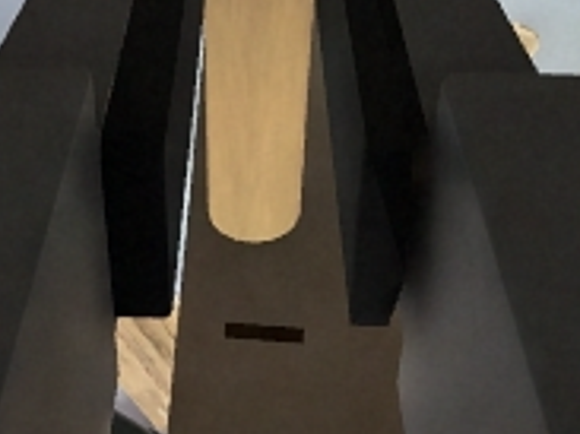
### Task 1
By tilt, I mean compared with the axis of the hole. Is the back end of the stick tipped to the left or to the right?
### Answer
left
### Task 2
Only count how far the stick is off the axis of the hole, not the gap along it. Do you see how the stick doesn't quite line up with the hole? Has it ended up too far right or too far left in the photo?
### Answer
It's ended up too far left.
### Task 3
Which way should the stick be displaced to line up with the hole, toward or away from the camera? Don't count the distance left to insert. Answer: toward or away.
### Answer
away
